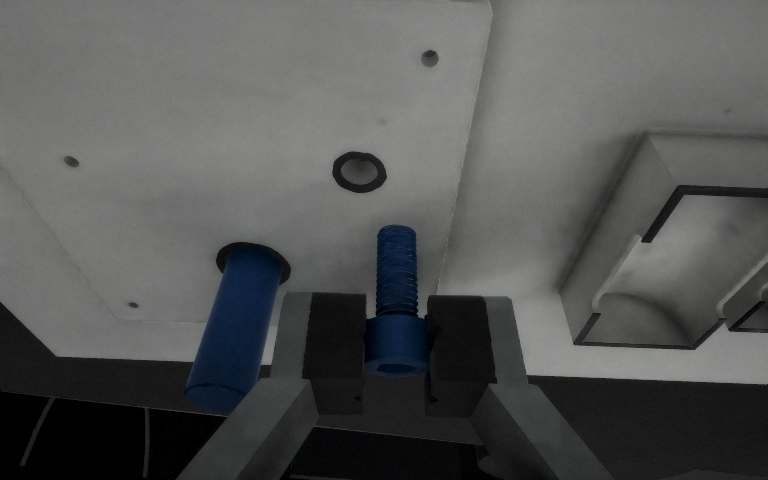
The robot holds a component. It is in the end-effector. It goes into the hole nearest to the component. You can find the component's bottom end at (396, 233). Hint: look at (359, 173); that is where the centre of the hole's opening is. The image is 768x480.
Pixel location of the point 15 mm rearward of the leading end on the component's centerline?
(396, 299)

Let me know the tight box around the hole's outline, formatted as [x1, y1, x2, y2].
[340, 158, 377, 187]

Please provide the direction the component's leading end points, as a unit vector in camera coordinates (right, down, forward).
[0.02, -0.86, 0.51]

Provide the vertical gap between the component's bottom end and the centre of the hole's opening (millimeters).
19.2

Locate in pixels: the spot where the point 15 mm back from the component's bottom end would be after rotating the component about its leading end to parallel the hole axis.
(396, 291)

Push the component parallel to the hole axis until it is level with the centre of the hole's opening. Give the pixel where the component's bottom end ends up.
(397, 174)

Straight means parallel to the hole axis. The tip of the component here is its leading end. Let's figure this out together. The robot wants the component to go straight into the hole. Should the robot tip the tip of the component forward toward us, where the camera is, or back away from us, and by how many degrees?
Back away from us, 12 degrees.

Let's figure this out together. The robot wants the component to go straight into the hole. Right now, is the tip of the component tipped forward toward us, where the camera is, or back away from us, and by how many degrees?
Forward toward us, 12 degrees.

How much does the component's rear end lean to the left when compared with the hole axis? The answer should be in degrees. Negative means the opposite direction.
-1

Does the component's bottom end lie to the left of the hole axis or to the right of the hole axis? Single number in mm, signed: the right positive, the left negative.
9.1
